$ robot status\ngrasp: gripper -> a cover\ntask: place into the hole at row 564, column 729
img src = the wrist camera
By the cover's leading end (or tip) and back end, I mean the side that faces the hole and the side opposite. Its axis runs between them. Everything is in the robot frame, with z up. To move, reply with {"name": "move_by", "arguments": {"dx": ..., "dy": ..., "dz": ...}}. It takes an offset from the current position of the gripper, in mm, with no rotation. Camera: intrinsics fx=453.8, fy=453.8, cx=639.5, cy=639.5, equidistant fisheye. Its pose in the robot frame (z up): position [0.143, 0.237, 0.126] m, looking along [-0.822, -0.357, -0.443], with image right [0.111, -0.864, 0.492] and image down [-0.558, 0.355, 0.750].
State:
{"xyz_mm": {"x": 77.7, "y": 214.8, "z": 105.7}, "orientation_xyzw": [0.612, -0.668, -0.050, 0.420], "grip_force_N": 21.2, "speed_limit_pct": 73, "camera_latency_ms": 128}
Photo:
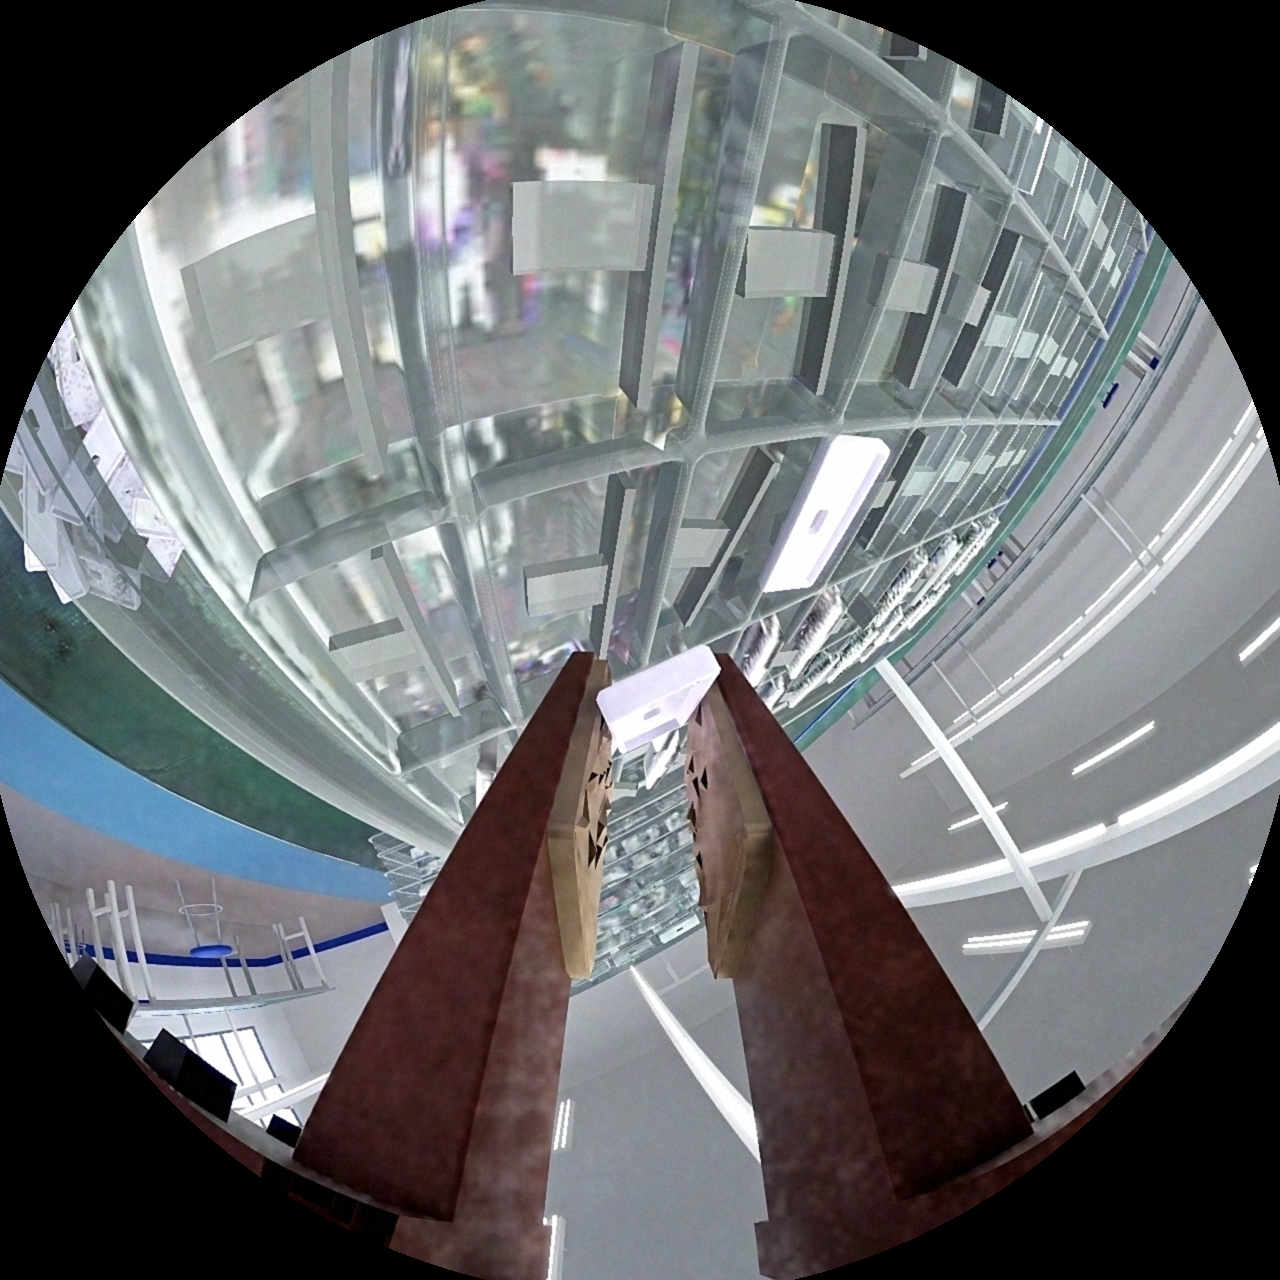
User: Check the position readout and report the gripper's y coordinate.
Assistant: 214.8 mm
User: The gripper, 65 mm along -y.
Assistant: {"name": "move_by", "arguments": {"dx": 0.0, "dy": -65.0, "dz": 0.0}}
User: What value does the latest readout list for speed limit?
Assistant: 73%
